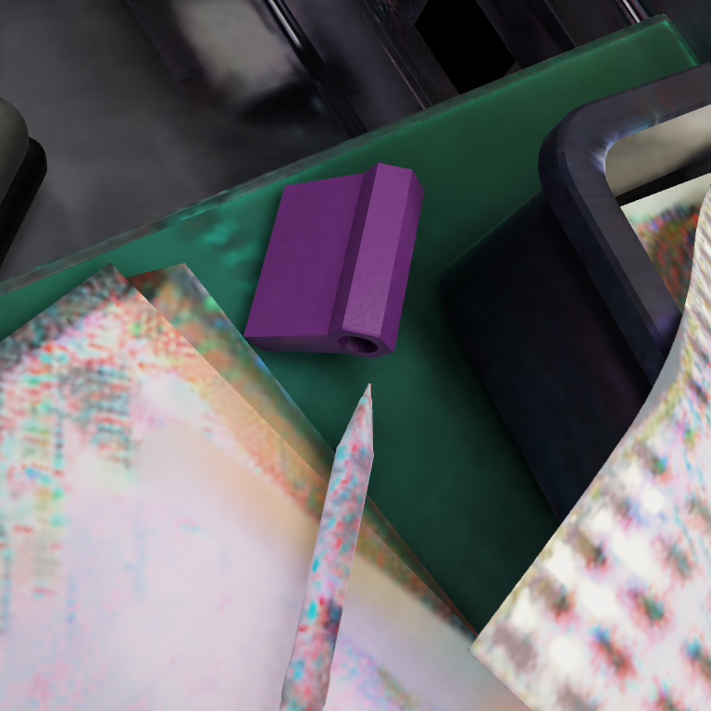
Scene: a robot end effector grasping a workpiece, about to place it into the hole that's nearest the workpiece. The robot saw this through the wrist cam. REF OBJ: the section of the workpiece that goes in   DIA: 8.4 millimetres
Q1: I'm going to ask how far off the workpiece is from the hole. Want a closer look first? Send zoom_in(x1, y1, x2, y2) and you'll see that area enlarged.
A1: zoom_in(230, 290, 470, 530)
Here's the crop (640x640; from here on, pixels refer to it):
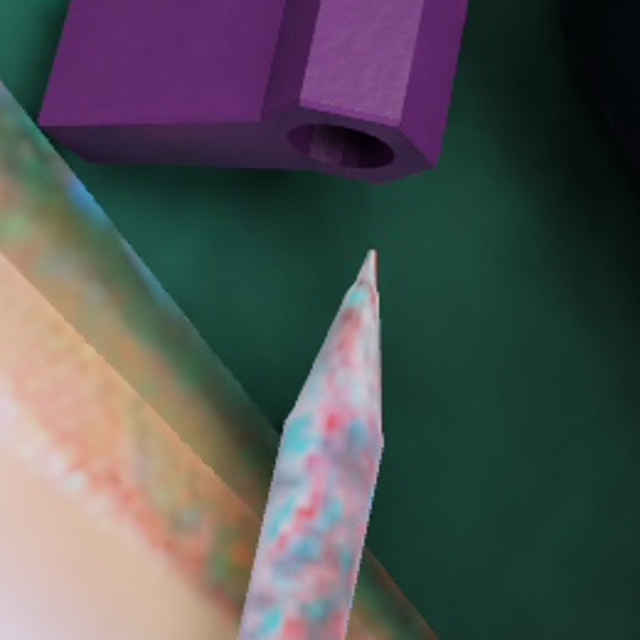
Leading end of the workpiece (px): (372, 251)
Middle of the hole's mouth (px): (341, 146)
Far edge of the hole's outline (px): (338, 165)
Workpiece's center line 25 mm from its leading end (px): (313, 539)
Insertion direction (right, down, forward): [0.19, -0.92, 0.34]
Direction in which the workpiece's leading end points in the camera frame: [0.20, -0.92, 0.33]
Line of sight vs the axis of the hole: 69°
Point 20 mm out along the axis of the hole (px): (294, 369)
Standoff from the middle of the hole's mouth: 8 mm
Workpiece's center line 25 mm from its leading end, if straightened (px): (315, 539)
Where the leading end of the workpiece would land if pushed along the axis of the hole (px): (388, 167)
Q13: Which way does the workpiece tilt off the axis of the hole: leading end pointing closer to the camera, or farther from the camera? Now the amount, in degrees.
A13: Closer, 1°
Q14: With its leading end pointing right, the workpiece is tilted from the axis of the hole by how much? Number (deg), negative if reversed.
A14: 0
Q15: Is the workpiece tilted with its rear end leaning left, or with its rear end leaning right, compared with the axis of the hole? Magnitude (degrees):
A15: 0°
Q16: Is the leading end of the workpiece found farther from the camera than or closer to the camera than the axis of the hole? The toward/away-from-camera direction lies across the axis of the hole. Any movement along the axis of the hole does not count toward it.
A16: Farther
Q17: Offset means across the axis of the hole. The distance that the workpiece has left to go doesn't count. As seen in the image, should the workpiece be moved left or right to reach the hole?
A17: Left
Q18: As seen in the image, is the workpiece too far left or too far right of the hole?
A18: Too far right
